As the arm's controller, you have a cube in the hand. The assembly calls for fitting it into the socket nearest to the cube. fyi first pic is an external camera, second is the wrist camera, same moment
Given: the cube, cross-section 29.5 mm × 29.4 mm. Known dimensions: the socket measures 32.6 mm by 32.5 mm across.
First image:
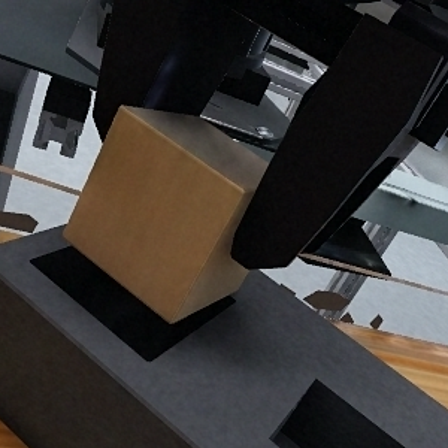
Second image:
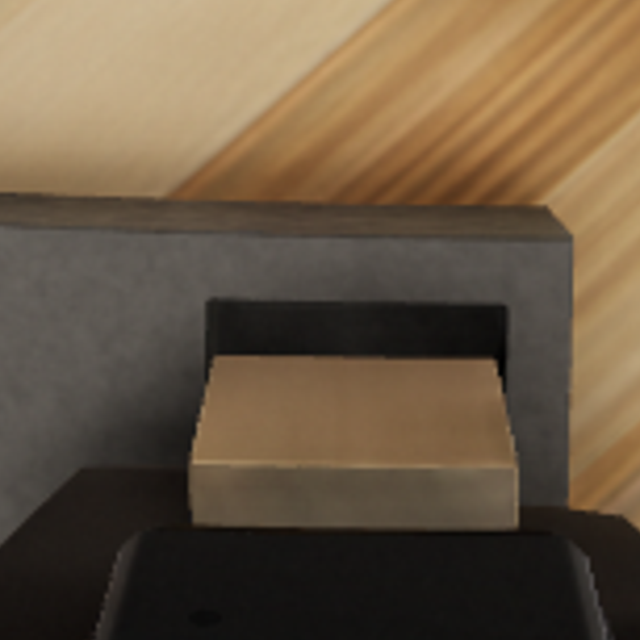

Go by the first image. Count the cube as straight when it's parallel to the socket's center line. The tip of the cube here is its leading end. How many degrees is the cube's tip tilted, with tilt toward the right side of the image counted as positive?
-4°
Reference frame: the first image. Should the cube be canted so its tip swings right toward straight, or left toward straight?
Right
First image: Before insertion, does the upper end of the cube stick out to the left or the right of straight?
right
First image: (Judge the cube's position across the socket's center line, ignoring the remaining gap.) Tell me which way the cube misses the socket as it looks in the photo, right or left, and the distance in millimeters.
Right, 1.5 millimeters
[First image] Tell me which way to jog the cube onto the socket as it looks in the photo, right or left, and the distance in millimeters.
Left, 1.5 millimeters
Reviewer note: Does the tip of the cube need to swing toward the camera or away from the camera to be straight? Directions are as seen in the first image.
The tip needs to swing 8° away from the camera.
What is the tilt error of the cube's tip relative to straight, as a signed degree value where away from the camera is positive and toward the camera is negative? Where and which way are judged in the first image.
-8°
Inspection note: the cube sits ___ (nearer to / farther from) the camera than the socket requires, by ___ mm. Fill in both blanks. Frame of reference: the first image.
Farther from, 2.7 mm
